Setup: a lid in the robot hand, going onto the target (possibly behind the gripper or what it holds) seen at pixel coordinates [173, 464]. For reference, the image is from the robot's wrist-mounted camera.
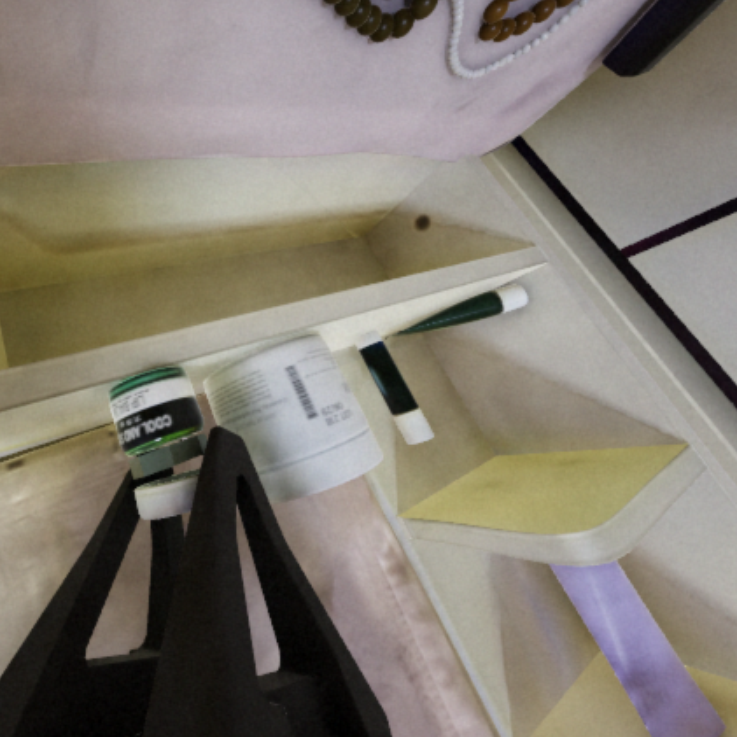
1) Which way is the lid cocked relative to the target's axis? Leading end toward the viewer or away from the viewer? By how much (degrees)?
away, 0.9°
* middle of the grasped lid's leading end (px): (182, 475)
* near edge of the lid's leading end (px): (183, 478)
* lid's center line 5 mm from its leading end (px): (185, 491)
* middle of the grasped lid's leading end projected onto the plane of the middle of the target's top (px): (178, 462)
